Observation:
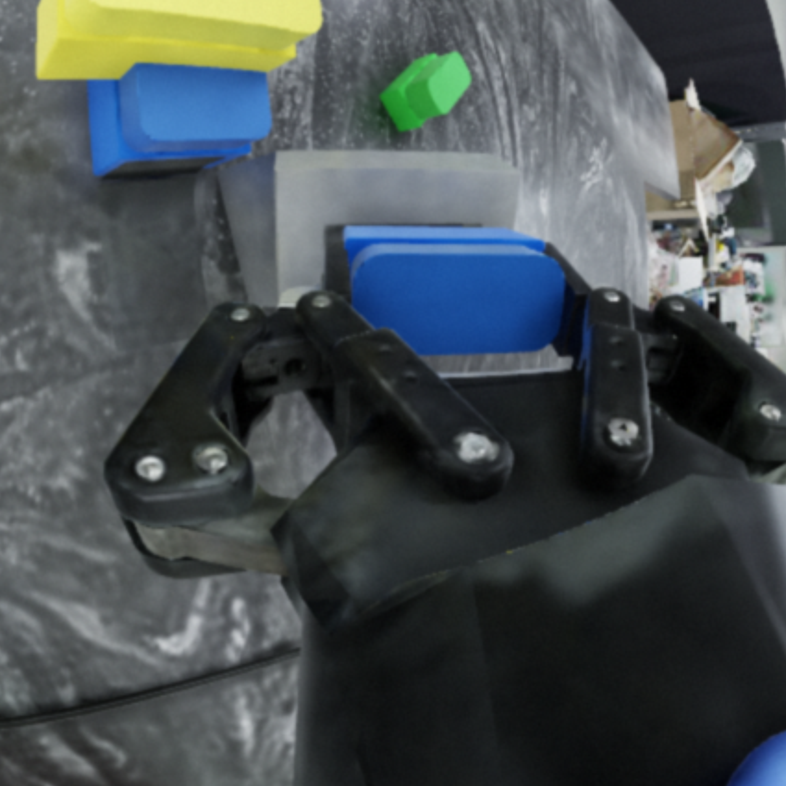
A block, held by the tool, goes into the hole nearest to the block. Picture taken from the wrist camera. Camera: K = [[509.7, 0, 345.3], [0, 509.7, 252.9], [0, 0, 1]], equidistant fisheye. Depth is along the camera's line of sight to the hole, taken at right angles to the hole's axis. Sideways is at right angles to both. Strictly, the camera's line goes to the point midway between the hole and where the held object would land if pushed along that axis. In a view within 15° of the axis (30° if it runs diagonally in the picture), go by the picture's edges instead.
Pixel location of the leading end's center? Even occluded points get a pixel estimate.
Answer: (426, 267)
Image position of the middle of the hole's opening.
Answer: (403, 261)
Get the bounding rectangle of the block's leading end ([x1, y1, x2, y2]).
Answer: [342, 225, 507, 308]
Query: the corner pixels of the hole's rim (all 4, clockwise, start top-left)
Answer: (323, 224), (482, 223), (473, 294), (323, 300)
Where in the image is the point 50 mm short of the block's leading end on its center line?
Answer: (456, 298)
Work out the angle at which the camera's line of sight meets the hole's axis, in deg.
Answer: 27 degrees
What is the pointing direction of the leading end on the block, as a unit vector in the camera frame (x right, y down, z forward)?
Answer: [-0.02, -0.15, 0.99]
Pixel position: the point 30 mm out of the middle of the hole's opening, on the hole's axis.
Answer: (421, 296)
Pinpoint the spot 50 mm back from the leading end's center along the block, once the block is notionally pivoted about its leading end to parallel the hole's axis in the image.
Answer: (468, 337)
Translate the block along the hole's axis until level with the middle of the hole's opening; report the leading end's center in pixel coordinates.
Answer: (418, 254)
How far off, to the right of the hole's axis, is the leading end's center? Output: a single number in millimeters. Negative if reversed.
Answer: 6.7
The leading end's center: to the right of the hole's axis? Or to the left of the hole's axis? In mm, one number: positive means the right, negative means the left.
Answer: 6.7
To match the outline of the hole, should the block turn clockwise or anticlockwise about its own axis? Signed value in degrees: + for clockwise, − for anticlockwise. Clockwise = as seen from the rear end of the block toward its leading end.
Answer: 0
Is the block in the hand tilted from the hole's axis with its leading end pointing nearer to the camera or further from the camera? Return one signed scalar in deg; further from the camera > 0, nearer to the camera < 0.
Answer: 15
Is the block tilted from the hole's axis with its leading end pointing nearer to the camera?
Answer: No
